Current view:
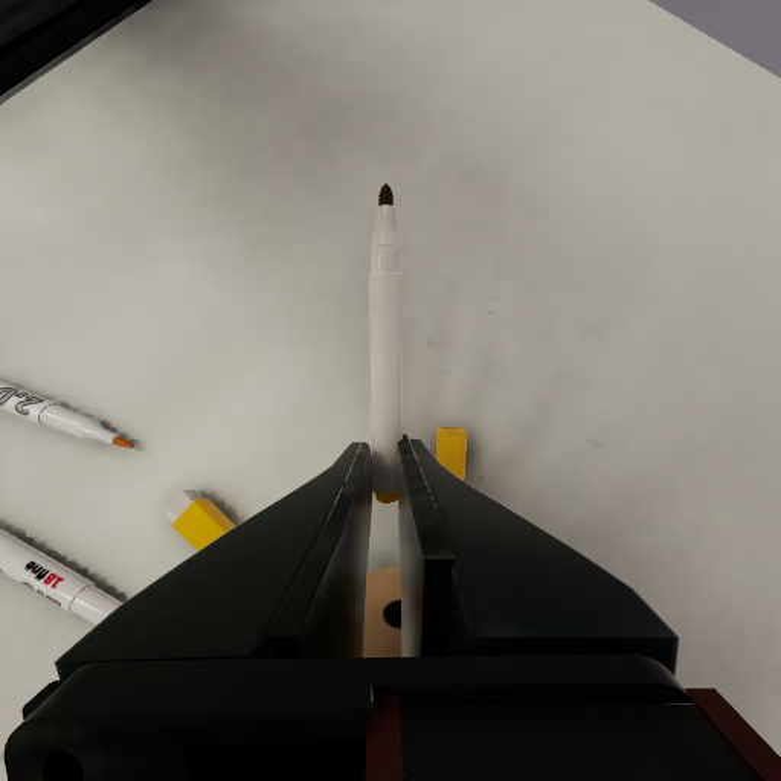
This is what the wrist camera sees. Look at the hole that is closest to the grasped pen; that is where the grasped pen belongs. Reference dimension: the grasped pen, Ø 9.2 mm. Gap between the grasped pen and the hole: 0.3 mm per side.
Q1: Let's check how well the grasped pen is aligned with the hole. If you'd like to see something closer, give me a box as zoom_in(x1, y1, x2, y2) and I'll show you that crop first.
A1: zoom_in(240, 370, 580, 710)
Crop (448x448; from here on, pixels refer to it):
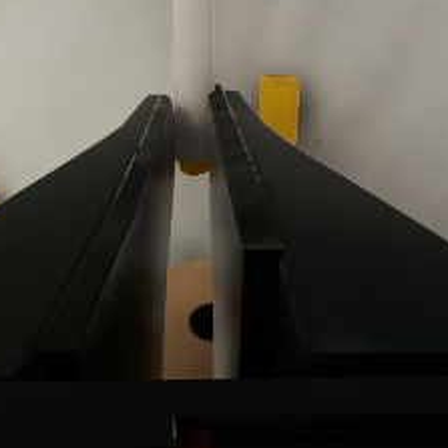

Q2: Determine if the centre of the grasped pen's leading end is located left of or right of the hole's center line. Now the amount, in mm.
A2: left, 3.6 mm

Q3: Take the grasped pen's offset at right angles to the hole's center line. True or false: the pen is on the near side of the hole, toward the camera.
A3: False

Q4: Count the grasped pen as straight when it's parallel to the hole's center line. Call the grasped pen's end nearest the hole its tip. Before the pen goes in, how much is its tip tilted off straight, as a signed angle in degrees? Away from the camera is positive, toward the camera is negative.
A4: +2.1°

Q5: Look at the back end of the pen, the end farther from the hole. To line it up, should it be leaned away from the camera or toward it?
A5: Away

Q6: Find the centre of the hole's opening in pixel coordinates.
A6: [211, 321]

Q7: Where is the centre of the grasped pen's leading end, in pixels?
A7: [194, 168]

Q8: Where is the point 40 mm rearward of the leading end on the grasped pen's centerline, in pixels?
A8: [193, 1]

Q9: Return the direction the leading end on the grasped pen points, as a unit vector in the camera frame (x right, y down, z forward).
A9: [0.00, 0.97, 0.26]

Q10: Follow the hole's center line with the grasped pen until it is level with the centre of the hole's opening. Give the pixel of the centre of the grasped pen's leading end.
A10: [196, 294]
